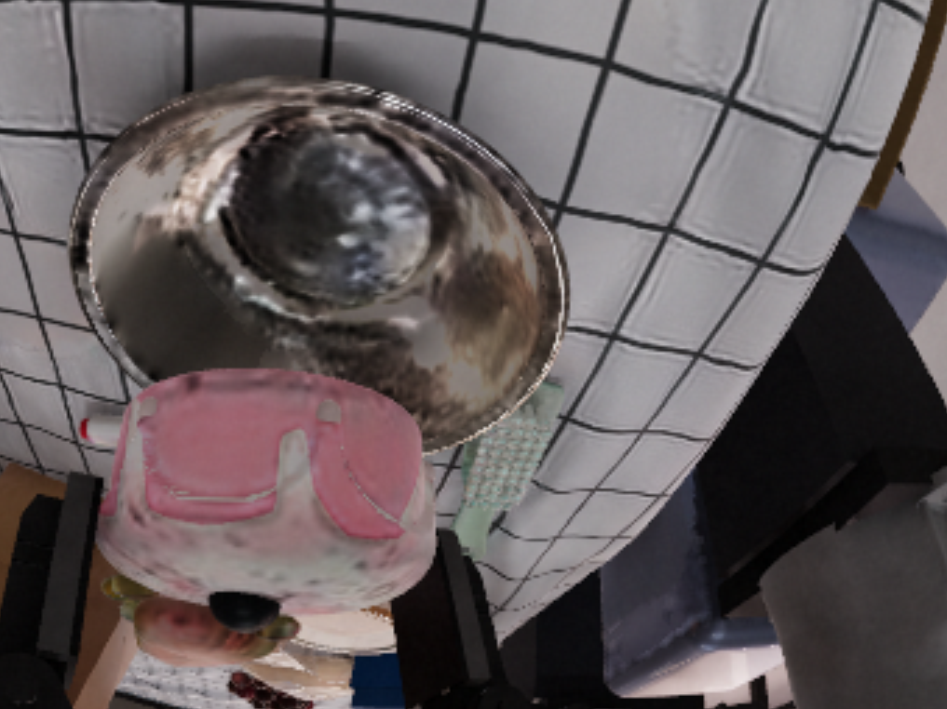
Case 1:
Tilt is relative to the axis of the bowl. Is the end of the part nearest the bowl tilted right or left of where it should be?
left
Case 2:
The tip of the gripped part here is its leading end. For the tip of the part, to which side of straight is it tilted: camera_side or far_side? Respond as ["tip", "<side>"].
["tip", "camera_side"]
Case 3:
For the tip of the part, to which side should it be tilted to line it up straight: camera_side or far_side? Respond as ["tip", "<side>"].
["tip", "far_side"]
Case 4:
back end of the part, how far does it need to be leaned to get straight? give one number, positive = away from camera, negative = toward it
-13°
